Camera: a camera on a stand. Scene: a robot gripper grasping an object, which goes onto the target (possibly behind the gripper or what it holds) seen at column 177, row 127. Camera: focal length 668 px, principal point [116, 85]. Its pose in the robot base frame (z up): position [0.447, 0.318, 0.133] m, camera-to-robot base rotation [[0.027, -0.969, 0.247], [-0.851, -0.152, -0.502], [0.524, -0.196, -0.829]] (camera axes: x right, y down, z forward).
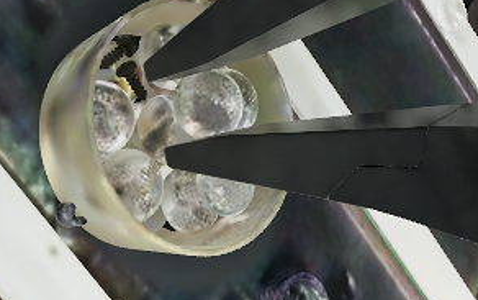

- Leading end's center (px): [206, 104]
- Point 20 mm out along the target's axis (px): [238, 112]
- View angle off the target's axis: 38.0°
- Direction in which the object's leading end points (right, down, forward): [-0.25, 0.15, 0.96]
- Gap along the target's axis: 8.3 mm
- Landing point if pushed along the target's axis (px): [183, 110]
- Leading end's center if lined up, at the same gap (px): [200, 121]
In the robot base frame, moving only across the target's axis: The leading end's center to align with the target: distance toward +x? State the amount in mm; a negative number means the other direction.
-3.9
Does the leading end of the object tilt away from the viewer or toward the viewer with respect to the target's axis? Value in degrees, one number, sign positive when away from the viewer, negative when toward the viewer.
17.5
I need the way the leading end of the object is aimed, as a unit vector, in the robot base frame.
[0.09, -0.29, -0.95]
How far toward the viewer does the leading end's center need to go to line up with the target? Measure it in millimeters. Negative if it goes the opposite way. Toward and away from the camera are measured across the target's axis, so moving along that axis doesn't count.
2.7
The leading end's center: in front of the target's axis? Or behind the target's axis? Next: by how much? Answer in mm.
2.7 mm behind
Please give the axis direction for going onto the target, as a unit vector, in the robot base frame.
[0.00, 0.00, -1.00]
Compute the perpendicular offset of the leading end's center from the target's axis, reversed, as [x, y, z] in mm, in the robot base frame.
[-3.9, 1.6, 0.0]
